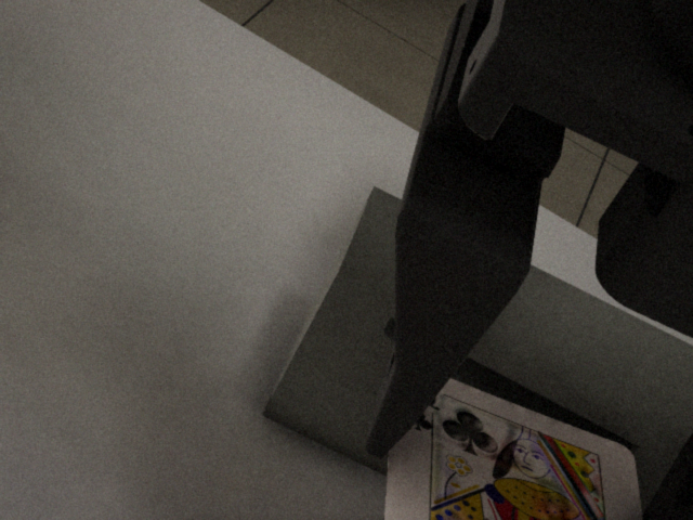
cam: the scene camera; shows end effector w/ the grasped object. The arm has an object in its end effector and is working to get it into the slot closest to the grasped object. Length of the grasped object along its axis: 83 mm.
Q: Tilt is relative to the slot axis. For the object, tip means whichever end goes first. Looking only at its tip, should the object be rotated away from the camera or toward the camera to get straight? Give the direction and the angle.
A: Away from the camera, 2°
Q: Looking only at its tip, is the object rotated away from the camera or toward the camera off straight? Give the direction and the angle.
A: Toward the camera, 2°
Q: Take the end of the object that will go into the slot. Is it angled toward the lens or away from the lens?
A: Toward the lens
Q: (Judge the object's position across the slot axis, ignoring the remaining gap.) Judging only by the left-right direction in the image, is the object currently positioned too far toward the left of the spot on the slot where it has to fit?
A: No
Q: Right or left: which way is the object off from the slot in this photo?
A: It's off to the right.
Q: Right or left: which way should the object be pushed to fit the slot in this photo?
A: It should be pushed to the left.
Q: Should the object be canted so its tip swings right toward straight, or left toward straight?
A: Right
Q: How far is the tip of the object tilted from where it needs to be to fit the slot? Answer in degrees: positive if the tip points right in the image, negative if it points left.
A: -8°
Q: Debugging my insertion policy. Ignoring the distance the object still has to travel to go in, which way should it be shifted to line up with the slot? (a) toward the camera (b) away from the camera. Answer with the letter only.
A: b
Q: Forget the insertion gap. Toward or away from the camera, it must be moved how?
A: Away from the camera
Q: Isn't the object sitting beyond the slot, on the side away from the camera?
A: No
